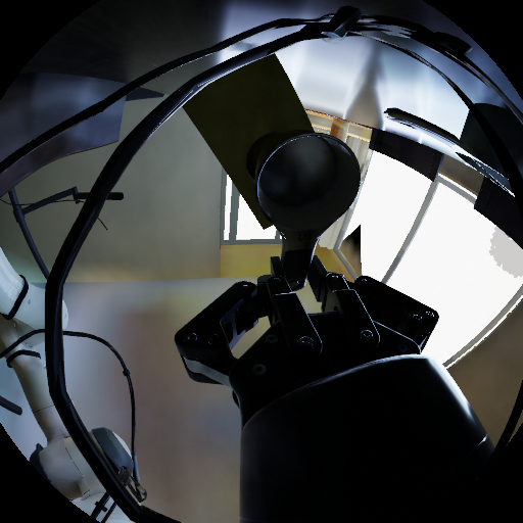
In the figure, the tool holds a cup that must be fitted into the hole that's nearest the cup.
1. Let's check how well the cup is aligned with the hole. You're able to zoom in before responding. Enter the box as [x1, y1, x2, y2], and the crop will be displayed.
[180, 50, 350, 220]
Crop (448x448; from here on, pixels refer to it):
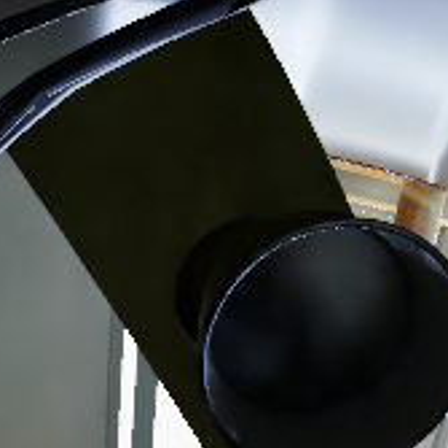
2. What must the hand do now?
Swing the cup's back end 5° up in the image, pivoting on its leading end. Move the cup 12.1 mm down in the image. Then guide it straight in.
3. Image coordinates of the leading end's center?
(310, 316)
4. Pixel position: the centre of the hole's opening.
(260, 298)
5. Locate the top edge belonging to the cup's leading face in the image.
(321, 209)
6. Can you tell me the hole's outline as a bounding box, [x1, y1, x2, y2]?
[174, 214, 341, 376]
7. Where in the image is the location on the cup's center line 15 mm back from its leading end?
(328, 340)
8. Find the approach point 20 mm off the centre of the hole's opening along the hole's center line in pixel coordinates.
(272, 312)
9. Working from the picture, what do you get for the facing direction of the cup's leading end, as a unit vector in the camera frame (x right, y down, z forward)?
[-0.13, -0.72, 0.69]
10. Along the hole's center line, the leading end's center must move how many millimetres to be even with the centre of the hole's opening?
Unclear from this far: about 53 to 75 mm. A closer look would settle it.
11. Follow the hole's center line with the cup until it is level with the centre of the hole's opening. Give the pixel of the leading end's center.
(259, 267)
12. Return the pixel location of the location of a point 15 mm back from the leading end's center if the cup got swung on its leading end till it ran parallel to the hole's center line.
(328, 334)
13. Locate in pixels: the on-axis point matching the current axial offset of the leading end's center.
(309, 360)
